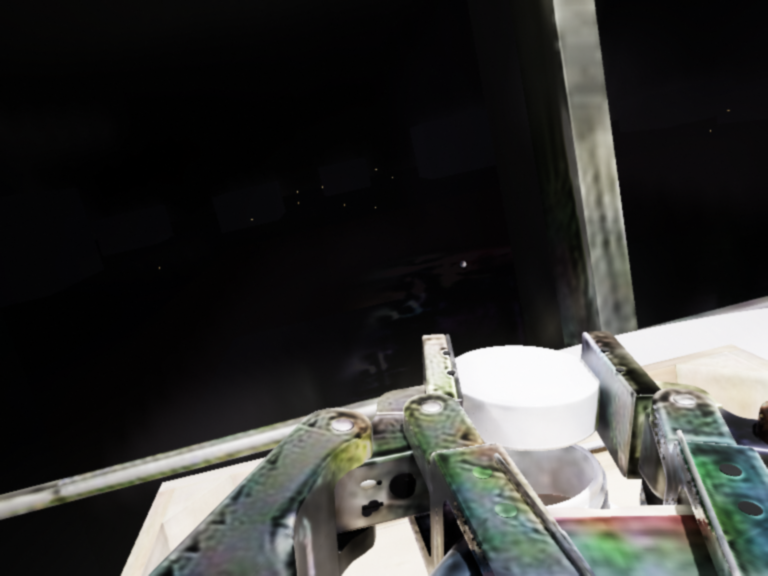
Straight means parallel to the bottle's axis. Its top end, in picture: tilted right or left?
right
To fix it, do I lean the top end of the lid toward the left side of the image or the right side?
Left side
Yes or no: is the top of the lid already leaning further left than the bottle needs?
no
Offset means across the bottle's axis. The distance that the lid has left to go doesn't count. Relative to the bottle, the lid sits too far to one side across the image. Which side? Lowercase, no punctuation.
left
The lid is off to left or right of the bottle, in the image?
Left
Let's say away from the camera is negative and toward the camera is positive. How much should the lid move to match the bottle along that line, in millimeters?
+3 mm
